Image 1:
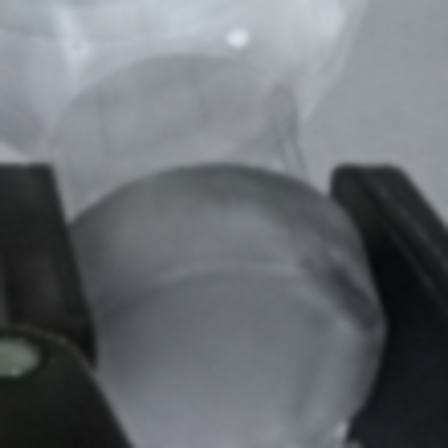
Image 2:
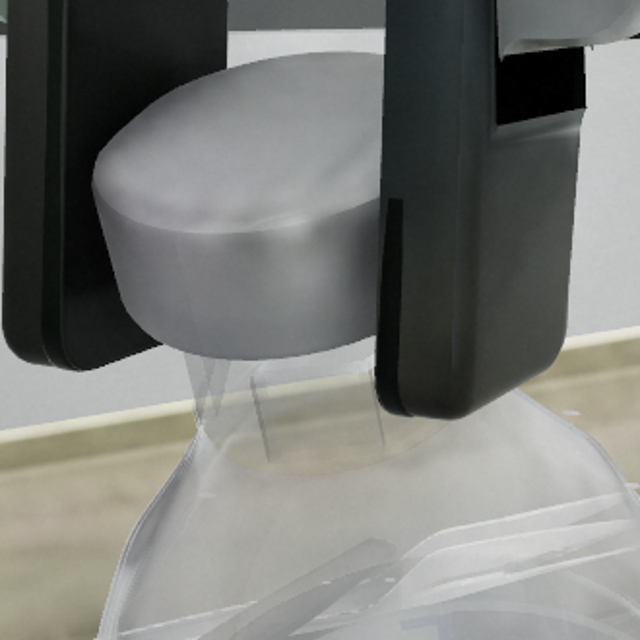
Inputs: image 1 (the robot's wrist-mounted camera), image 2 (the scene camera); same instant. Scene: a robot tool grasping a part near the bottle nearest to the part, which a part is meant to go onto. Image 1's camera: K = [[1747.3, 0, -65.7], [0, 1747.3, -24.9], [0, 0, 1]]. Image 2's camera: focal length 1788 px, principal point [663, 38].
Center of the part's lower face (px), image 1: [200, 270]
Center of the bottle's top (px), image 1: [189, 214]
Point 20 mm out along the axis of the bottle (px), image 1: [227, 389]
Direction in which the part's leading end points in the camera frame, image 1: [-0.03, -0.64, 0.77]
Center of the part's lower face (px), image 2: [306, 257]
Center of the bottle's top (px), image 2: [324, 294]
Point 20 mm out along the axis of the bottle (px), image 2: [282, 86]
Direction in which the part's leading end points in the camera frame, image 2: [0.09, 0.89, 0.44]
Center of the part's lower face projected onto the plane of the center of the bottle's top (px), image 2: [316, 308]
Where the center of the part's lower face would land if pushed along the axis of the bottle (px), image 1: [191, 228]

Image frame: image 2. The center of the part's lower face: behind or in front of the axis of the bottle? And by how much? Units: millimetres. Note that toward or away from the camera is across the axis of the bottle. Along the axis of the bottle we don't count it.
In front, 1.8 mm

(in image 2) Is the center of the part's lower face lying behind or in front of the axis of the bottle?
In front

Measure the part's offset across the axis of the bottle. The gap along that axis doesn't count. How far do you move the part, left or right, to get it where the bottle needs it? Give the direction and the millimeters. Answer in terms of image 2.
0.8 mm right

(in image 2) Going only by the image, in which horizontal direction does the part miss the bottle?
Leftward

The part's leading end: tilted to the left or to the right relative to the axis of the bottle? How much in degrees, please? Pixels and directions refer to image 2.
0°
